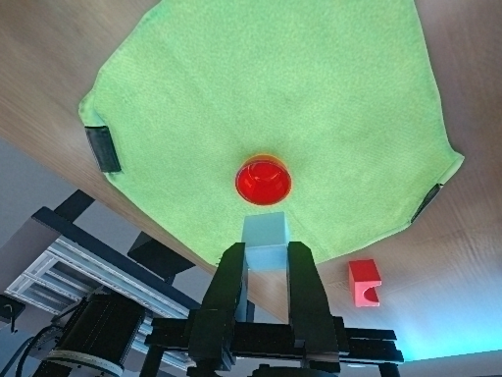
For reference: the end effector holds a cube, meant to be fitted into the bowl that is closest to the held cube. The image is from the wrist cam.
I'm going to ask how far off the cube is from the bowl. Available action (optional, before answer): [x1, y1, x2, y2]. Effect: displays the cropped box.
[170, 100, 350, 280]
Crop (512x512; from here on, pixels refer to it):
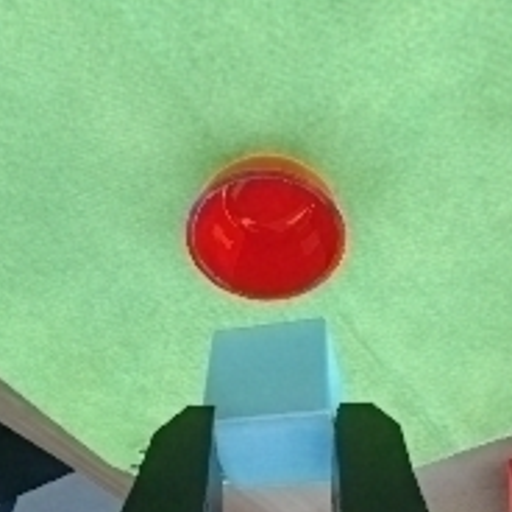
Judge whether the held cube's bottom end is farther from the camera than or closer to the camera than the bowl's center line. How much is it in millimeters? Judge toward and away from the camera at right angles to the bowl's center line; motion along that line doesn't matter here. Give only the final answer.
8 mm closer
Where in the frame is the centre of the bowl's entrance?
x=264, y=241
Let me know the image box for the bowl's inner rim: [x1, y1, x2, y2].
[193, 178, 337, 296]
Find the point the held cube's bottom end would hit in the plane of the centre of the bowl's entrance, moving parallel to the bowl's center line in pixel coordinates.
x=286, y=218
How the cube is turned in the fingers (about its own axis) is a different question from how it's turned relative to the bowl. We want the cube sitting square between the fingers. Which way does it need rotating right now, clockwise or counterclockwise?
It needs rotating clockwise, by 10°.
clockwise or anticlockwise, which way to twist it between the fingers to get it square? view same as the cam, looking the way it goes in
clockwise
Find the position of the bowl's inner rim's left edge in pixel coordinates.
x=193, y=236
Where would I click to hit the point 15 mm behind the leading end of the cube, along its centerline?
x=277, y=416
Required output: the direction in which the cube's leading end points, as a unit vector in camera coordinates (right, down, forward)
[0.08, -0.65, 0.75]
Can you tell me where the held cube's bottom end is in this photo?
x=279, y=358
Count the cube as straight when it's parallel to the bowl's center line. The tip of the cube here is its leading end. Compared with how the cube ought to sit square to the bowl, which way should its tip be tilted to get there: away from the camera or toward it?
Away from the camera
